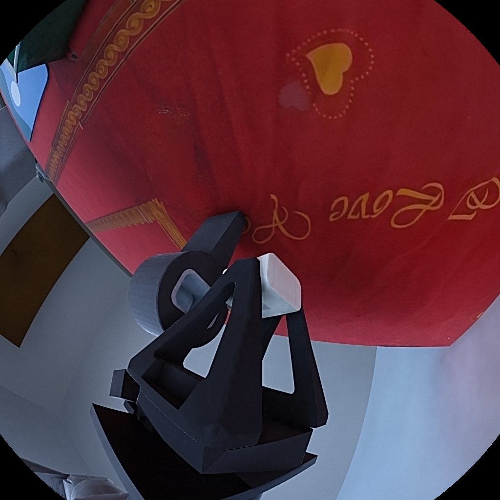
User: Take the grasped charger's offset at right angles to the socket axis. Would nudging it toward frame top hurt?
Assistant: Yes

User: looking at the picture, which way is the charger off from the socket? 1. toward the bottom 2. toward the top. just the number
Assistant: 2

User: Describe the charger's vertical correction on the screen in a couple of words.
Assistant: Move it down

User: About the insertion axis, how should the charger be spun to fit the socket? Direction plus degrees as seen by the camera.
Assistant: CW 5°

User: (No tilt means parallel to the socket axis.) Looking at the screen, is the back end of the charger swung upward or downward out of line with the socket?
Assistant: upward

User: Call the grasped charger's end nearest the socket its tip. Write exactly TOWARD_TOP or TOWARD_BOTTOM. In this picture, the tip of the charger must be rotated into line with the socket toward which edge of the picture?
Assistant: TOWARD_TOP

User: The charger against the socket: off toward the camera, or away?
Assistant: away
